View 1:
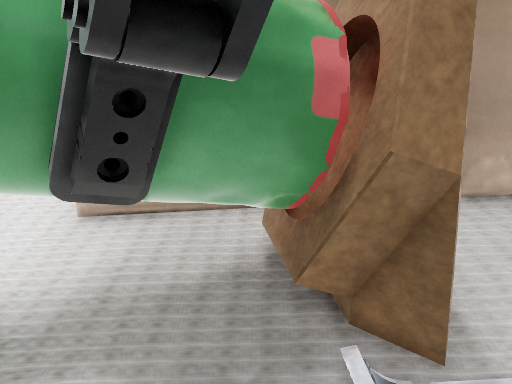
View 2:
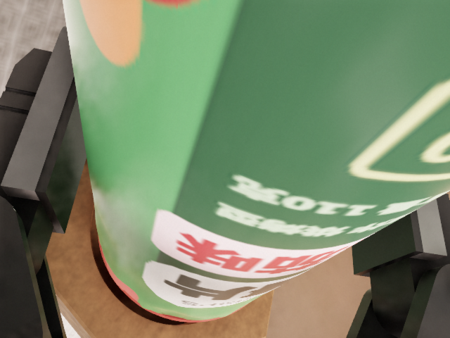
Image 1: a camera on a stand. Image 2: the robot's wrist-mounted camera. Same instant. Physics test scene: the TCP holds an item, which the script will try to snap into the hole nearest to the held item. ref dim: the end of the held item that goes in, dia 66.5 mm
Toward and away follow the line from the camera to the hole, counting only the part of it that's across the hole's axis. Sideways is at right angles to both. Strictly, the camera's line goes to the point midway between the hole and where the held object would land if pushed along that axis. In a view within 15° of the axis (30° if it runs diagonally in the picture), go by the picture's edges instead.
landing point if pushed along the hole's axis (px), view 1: (324, 116)
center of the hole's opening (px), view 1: (323, 118)
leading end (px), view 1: (293, 106)
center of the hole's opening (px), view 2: (181, 230)
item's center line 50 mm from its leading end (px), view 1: (138, 83)
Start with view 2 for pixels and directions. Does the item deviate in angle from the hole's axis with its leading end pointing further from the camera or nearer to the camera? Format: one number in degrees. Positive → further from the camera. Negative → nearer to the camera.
10.8
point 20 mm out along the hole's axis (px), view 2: (204, 217)
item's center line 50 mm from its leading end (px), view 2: (226, 159)
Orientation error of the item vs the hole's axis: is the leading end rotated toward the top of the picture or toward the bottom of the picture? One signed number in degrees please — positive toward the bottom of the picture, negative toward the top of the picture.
12.7
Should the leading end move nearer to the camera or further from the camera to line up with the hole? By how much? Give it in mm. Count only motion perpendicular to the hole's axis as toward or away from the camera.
further, 0.4 mm
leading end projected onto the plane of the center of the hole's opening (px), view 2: (181, 231)
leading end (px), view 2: (193, 225)
